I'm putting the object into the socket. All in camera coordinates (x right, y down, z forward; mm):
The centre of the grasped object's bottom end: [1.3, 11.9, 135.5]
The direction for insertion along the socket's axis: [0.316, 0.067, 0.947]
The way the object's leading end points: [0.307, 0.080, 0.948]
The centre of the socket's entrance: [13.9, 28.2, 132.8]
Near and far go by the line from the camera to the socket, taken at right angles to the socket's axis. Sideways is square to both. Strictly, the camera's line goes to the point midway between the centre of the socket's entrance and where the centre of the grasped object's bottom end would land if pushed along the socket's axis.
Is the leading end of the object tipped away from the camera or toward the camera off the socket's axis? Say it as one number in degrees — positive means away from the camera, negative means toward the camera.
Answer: +1
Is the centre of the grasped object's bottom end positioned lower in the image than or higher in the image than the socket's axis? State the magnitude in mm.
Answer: higher, 19.3 mm
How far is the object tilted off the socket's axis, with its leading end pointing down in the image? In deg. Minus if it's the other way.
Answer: +1
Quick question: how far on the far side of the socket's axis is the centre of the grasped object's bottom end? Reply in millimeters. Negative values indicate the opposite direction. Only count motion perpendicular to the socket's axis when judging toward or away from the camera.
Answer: +7.3
